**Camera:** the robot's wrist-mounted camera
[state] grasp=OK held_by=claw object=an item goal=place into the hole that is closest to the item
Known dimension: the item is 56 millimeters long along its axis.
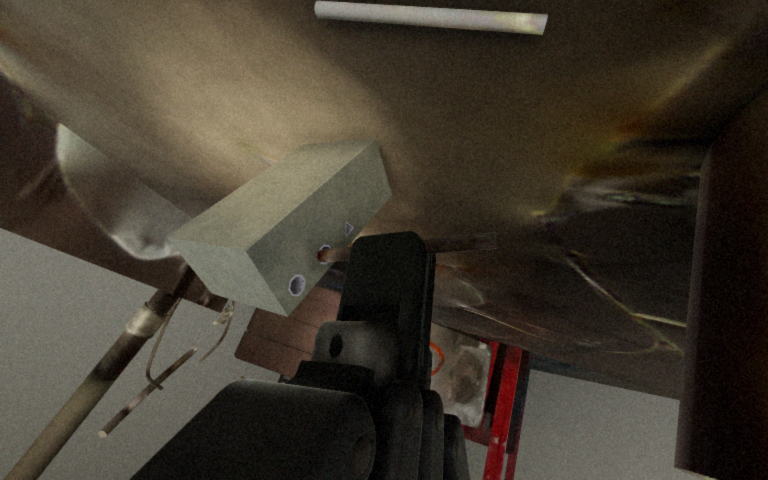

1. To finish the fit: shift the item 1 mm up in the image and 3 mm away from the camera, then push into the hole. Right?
No. Tilt the item's tail end 11.1° down in the image and 3.5° towards the camera, pivoting on its leading end. Then make that move, and slide it straight in.
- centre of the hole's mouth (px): (325, 254)
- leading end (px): (321, 255)
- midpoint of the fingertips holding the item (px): (395, 243)
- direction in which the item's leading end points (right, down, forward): [-0.89, 0.09, 0.45]
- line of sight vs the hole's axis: 48.6°
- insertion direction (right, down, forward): [-0.85, -0.09, 0.52]
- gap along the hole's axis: 1 mm
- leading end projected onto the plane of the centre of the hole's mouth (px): (318, 255)
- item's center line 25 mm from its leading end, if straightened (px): (385, 265)
